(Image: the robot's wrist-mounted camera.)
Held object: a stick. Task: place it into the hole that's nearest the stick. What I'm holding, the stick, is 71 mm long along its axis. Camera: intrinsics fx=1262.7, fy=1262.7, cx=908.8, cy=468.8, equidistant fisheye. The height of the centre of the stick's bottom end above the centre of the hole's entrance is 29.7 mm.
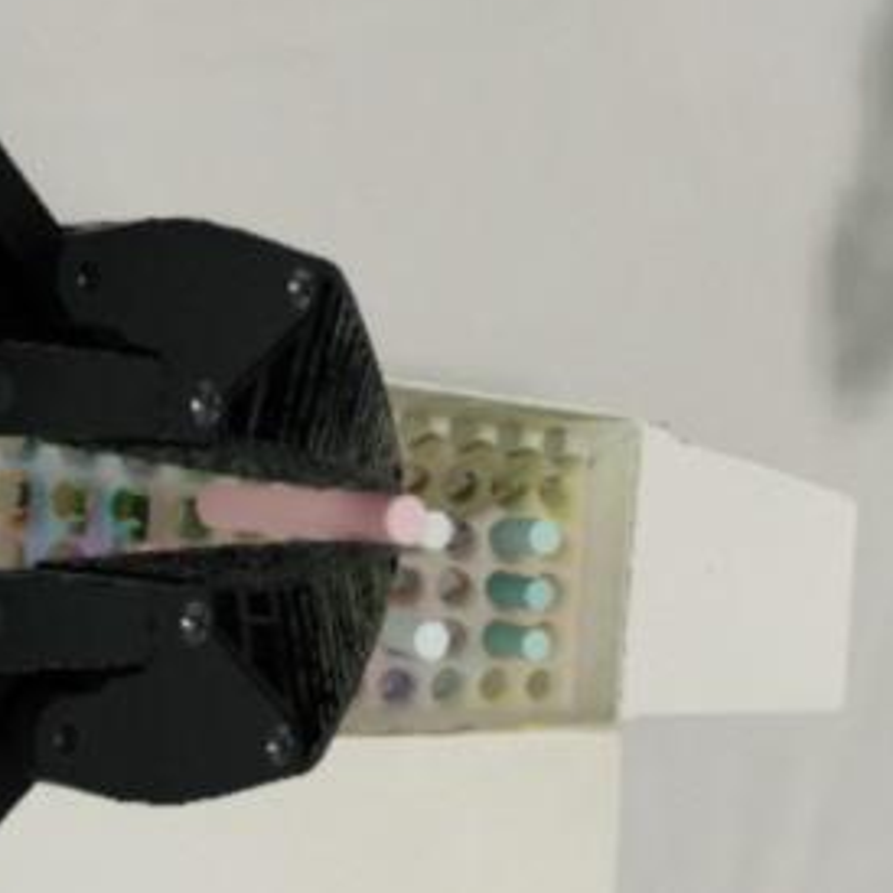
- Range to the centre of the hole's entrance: 28.9 cm
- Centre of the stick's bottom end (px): [215, 506]
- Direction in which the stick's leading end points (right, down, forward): [-0.84, -0.01, 0.55]
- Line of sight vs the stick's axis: 25.3°
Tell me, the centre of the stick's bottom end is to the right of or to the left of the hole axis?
Left
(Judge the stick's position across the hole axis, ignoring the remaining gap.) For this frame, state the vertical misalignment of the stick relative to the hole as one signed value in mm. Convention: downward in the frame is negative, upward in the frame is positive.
+2.1 mm
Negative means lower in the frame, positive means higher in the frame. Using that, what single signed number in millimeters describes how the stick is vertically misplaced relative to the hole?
+2.1 mm
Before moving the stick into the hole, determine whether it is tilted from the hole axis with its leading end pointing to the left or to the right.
Left
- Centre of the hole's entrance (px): [189, 512]
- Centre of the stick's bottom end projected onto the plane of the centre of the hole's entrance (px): [179, 502]
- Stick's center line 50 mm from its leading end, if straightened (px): [297, 514]
